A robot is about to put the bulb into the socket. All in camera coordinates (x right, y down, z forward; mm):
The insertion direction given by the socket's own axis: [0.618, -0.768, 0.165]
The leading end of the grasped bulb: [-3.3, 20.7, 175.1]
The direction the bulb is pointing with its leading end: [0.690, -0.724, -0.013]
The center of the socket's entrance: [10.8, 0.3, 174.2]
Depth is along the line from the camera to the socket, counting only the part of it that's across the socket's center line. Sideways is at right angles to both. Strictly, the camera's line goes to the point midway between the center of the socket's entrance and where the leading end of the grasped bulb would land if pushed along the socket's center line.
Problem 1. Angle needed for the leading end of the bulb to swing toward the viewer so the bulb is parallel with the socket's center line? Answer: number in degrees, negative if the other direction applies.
-10
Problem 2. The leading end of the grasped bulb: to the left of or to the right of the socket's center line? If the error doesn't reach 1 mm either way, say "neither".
Right
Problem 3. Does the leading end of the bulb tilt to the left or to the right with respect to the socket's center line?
Right
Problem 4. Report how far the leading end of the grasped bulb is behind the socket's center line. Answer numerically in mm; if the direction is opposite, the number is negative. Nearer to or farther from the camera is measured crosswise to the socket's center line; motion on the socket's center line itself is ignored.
5.1
